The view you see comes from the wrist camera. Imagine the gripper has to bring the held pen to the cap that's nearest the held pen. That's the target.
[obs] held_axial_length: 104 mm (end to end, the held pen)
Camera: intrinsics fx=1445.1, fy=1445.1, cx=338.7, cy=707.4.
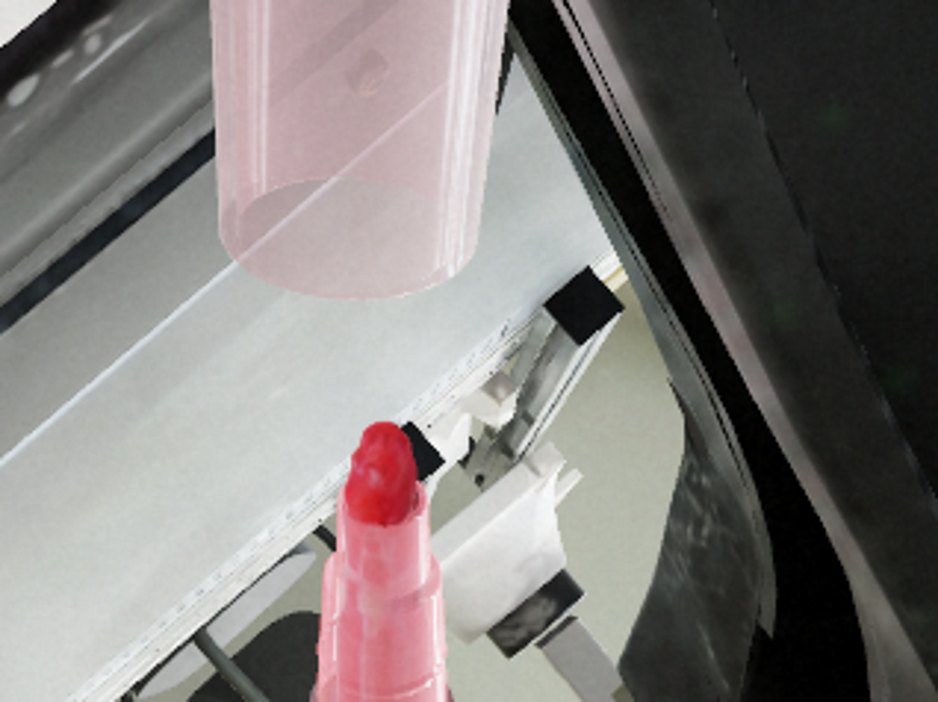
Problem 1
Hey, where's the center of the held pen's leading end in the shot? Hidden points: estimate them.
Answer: (385, 424)
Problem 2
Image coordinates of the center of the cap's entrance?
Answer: (348, 232)
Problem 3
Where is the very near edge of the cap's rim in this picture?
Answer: (343, 291)
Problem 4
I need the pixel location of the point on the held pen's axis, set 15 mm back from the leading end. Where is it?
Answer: (384, 598)
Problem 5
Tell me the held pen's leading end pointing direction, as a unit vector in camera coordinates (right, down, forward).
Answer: [-0.02, -0.68, -0.74]
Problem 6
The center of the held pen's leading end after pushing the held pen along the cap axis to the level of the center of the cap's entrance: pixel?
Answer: (407, 139)
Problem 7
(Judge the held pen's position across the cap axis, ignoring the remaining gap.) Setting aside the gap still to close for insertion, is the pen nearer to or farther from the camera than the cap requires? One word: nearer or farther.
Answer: farther
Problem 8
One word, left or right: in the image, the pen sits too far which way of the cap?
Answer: right
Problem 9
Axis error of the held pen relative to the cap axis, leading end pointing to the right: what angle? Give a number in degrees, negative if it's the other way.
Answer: -3
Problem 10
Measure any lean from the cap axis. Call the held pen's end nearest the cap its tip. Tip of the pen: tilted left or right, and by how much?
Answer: Left by 3°
